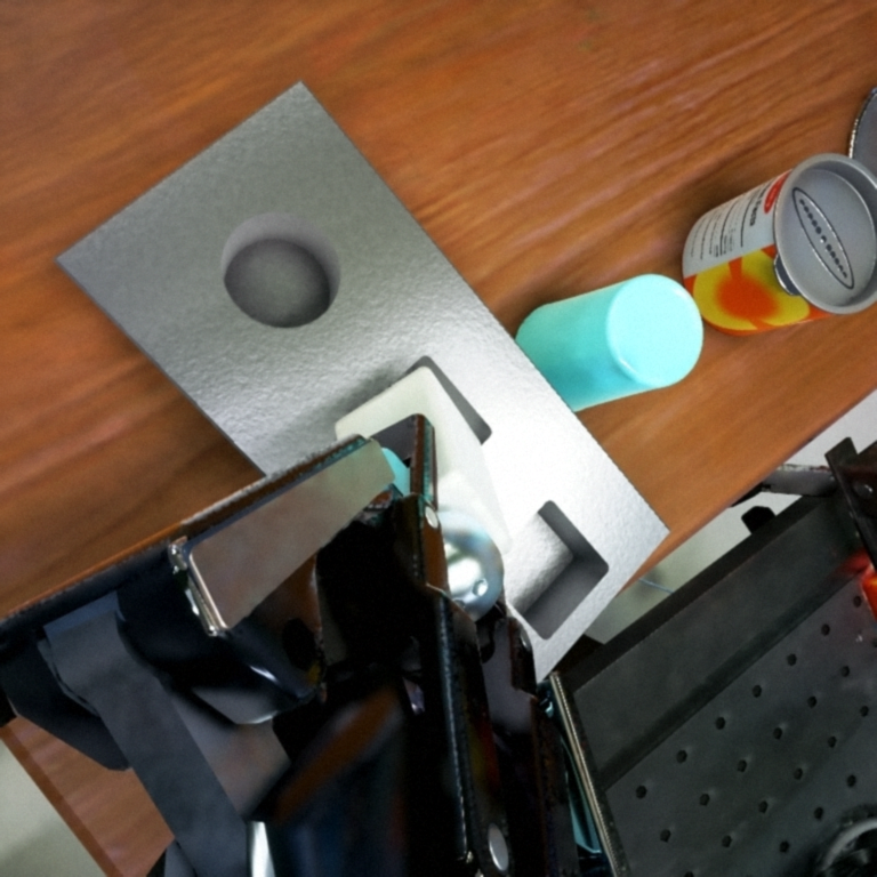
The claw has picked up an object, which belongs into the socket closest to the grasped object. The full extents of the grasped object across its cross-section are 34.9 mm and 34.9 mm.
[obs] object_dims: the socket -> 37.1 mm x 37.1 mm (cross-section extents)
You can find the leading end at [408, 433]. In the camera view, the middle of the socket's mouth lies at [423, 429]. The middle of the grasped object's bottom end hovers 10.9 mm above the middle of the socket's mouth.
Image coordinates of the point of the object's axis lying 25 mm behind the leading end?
[419, 474]
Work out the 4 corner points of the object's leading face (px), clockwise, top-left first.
[331, 423], [425, 362], [481, 443], [393, 498]
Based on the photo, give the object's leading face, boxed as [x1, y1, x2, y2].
[331, 362, 481, 498]
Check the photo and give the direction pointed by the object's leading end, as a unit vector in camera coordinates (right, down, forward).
[-0.17, -0.46, 0.87]
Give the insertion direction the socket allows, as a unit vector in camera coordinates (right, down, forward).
[-0.30, 0.02, 0.95]
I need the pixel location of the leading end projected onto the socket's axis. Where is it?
[432, 428]
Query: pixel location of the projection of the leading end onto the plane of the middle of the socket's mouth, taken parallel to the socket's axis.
[400, 434]
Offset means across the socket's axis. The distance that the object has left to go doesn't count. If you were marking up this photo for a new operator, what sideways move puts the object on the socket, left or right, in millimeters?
Right, 8 mm
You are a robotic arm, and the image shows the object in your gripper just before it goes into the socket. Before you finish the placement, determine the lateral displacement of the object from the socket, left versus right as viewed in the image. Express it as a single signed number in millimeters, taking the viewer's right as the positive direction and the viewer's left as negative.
-8 mm
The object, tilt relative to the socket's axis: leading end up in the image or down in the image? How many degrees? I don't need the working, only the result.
28.5° up
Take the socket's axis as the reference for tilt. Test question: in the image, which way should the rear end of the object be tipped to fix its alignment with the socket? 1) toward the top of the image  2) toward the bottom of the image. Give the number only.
1
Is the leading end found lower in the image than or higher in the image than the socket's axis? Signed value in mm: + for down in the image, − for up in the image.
+2
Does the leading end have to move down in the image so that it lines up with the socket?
No
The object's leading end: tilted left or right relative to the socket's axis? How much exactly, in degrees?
5.6° right
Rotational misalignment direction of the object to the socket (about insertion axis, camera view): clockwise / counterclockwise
clockwise
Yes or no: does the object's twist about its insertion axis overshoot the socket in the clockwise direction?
Yes
